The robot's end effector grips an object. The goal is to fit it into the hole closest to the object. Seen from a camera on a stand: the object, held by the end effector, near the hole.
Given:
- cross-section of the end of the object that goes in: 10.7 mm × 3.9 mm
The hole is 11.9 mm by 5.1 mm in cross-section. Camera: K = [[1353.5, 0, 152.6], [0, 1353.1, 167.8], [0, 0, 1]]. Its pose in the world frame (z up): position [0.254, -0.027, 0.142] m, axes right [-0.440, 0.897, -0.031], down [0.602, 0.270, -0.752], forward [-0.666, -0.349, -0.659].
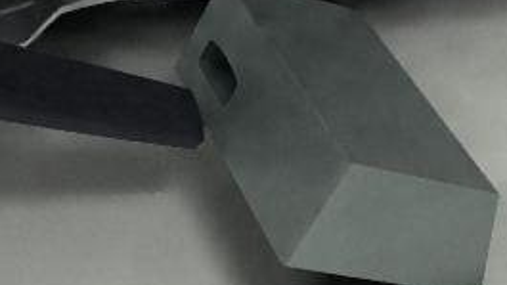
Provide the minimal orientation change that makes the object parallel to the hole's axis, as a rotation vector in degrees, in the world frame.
[0, 0, 0]
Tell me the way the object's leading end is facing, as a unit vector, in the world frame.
[-0.61, 0.63, -0.47]
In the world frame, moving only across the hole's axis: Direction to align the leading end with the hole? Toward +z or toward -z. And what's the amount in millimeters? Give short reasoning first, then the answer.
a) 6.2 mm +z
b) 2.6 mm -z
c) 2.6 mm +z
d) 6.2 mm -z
Move toward the bottom of the picture ≈ -7.6 mm, along [0.64, 0.04, -0.77]
Move further from the camera ≈ -0.8 mm, along [-0.46, -0.77, -0.43]
z: -7.6 × -0.77 + -0.8 × -0.43 = 6.2 mm
So: a
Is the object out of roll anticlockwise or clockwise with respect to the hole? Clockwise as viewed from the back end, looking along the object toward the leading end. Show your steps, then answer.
Across its leading end, its midline runs from (192, 94) to (205, 146)
Matched to the hole, that would run from (188, 100) to (209, 140)
So it's rolled about 16° clockwise
So: Clockwise
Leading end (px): (198, 120)
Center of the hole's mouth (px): (218, 71)
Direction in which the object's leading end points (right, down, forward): [0.85, 0.16, 0.50]
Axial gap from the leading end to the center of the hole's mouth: 0.9 mm
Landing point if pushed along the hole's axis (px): (203, 121)
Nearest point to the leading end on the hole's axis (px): (213, 70)
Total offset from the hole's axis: 7.6 mm
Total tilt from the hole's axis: 0°
